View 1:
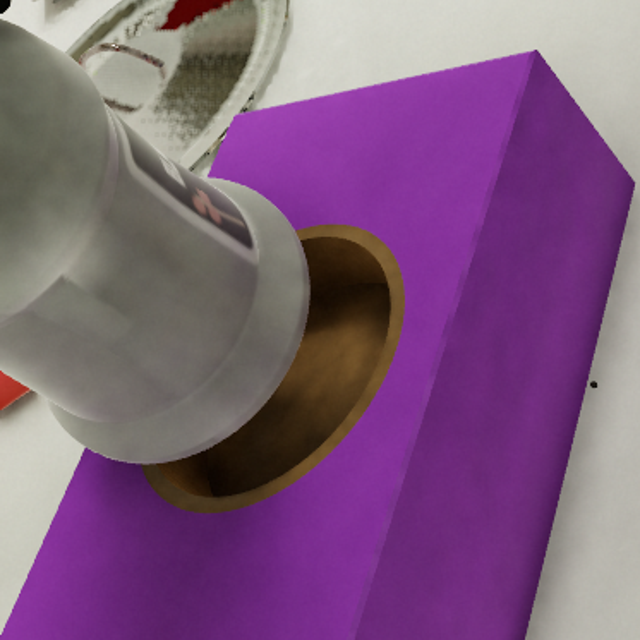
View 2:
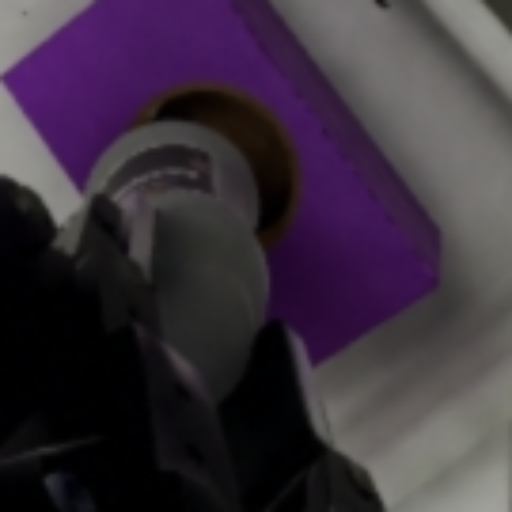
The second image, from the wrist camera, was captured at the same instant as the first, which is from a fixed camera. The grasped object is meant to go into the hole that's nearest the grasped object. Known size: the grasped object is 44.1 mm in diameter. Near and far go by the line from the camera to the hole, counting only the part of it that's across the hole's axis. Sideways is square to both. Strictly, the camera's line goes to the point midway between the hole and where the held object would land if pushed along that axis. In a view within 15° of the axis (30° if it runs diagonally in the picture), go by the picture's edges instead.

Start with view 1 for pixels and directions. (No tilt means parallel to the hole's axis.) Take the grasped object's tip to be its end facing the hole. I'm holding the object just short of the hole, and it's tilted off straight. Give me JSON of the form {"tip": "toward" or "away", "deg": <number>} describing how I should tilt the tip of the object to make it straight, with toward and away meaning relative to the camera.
{"tip": "toward", "deg": 17}
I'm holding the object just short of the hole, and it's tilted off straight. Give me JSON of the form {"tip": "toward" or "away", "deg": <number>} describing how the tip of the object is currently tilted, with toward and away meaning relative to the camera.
{"tip": "away", "deg": 17}
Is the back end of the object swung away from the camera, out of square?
No
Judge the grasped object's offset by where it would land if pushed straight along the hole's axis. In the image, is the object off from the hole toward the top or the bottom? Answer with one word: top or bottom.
bottom
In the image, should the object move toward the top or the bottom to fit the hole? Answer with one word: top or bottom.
top
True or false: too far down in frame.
True
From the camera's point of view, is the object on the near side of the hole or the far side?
The far side.
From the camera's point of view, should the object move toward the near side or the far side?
Toward the near side.
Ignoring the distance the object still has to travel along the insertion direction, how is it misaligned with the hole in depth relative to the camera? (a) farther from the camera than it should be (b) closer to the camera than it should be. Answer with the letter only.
a
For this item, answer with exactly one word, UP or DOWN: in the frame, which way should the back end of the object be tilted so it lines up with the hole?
UP
